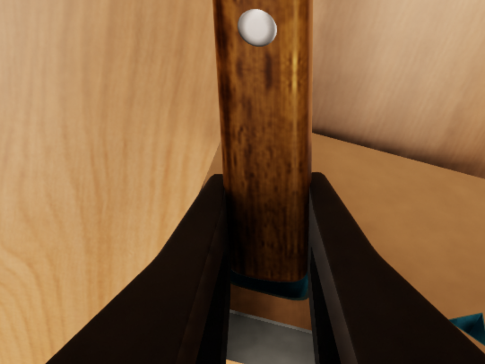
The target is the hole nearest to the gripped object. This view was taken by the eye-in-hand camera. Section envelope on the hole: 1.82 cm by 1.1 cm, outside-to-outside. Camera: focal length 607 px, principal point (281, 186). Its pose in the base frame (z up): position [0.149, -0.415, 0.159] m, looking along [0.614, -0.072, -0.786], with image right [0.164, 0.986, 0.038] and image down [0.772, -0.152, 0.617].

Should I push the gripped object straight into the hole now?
Not yet. Swing the gripped object's rear end 13 degrees right and 3 degrees farther from the camera, pivoting on its leading end. Twist it 3 degrees counterclockwise, as seen from its rear end. Move the gripped object 2 mm farther from the camera. Then slide it straight in.

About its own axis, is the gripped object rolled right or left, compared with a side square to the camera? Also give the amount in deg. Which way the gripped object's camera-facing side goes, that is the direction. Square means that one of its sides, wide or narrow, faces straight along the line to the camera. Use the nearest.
Left, 13 degrees

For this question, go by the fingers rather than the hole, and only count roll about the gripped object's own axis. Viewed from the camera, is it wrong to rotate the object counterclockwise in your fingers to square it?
No

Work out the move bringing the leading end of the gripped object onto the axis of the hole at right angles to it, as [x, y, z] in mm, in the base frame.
[0.0, 0.1, -1.8]

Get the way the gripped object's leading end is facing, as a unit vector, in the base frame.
[0.99, -0.16, 0.00]

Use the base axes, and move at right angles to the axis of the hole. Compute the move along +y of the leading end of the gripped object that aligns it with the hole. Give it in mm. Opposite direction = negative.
0

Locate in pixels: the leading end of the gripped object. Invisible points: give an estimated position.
(270, 270)

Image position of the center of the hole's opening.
(267, 273)

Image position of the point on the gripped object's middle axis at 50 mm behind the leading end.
(264, 55)

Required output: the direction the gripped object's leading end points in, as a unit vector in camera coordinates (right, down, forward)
[0.01, 0.78, 0.62]

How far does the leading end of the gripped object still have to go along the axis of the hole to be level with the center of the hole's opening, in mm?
3 mm

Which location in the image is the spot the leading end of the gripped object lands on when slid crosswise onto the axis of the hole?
(270, 264)

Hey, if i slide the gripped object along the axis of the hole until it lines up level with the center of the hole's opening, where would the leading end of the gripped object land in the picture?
(267, 279)
